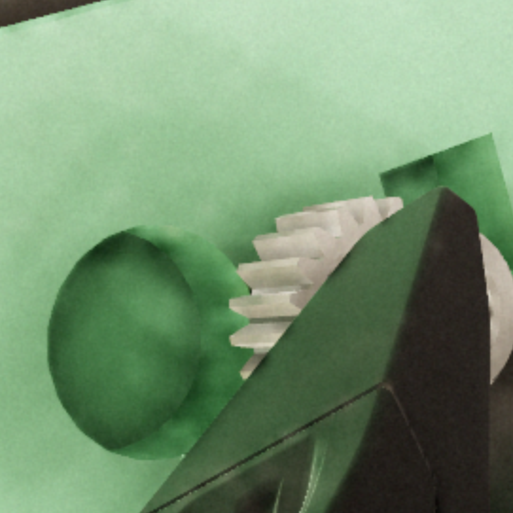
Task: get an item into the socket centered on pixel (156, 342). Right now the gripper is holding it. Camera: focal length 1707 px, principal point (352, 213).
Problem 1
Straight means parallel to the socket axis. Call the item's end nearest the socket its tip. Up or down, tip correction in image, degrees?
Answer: Up 3.0°

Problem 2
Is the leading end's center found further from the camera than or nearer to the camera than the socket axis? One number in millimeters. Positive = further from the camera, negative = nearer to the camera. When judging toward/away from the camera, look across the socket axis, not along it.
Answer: 14

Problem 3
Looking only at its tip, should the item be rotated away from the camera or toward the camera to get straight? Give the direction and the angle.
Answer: Away from the camera, 3.0°

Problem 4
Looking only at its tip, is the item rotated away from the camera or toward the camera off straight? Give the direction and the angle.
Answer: Toward the camera, 3.0°

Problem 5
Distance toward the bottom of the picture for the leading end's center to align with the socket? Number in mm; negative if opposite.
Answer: 3
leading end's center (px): (325, 319)
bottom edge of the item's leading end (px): (324, 434)
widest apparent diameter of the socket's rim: 235 px
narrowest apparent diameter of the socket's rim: 209 px
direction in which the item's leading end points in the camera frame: [-0.59, 0.09, 0.80]
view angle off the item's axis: 35.7°
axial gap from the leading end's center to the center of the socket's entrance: 9 mm
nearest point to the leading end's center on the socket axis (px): (200, 344)
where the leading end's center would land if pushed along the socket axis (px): (277, 318)
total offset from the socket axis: 14 mm
